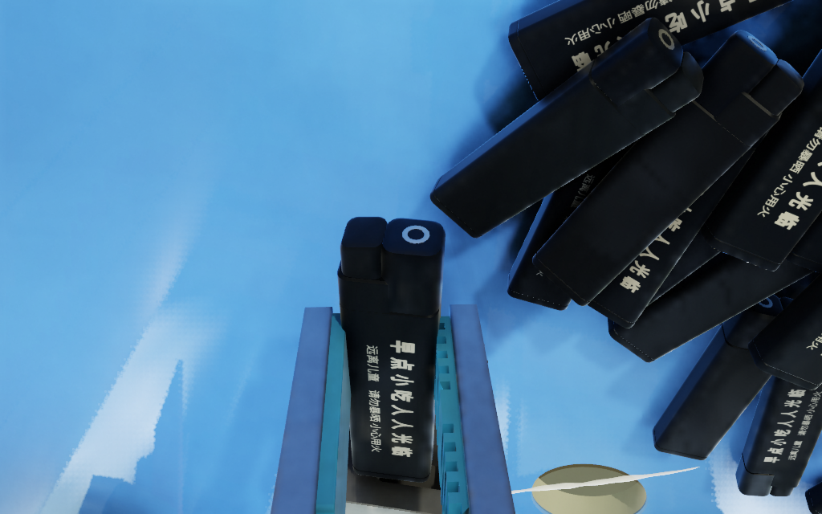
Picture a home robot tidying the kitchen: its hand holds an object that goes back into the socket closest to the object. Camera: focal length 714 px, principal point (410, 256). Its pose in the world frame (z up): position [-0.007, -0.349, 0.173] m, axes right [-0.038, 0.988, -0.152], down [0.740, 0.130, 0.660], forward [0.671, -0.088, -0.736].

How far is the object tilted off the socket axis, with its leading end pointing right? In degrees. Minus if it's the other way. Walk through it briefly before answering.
Leading end at (393, 461)
50 mm back along its center line: (391, 333)
If it were straight, that would be at (389, 376)
The difference has a component of 2.0 px right
At about 4.79 px/mm, that's 2.0 / 4.79 = 0.4 mm
Its back end leans asin(0.4 / 50) = 0° that way
Answer: 0
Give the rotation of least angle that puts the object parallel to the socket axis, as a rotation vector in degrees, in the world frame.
[0, 12, -2]
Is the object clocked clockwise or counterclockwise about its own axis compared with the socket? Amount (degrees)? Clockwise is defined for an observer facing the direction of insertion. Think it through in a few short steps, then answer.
Across its leading end, its midline runs from (355, 457) to (431, 466)
Matched to the socket, that would run from (355, 456) to (431, 466)
So it's rolled about 0°
Answer: 0°
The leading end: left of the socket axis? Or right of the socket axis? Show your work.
Leading end at (393, 461), socket at (416, 463)
Gap along the axis ≈ 2.8 mm
Pushed straight in, it lands at (393, 465)
Its miss has a component of 23.3 px left
Scale that way ≈ 3.78 px/mm
Offset = 23.3 / 3.78 = 6.2 mm
Answer: left
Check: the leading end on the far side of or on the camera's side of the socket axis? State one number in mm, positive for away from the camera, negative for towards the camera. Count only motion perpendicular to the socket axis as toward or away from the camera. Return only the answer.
-0.4
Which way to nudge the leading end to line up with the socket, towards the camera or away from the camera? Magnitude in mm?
0.4 mm away
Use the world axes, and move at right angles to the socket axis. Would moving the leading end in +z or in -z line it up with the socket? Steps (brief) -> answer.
Move right ≈ 6.2 mm, along [-0.04, 0.99, -0.16]
Move away from the camera ≈ 0.4 mm, along [-0.21, -0.17, -0.96]
z: 6.2 × -0.16 + 0.4 × -0.96 = -1.4 mm
Answer: -z
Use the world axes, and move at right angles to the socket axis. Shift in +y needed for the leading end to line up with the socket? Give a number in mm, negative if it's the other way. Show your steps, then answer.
Move right ≈ 6.2 mm, along [-0.04, 0.99, -0.16]
Move away from the camera ≈ 0.4 mm, along [-0.21, -0.17, -0.96]
y: 6.2 × 0.99 + 0.4 × -0.17 = 6.1 mm
Answer: 6.1
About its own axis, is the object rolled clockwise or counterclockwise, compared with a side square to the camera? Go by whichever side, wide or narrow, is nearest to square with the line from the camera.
clockwise
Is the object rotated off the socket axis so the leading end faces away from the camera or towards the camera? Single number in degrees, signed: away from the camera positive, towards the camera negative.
-12
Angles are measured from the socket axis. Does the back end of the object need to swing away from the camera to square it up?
No
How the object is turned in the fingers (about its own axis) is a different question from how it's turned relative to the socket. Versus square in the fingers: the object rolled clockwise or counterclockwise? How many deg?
9° clockwise
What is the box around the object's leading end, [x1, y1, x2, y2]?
[351, 439, 433, 485]
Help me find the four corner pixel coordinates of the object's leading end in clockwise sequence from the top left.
(359, 439), (433, 448), (429, 485), (351, 475)
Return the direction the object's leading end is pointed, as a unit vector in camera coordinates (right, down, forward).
[-0.01, 0.74, 0.67]
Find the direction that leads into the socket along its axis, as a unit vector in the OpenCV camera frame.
[0.00, 0.58, 0.81]
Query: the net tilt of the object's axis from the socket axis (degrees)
12
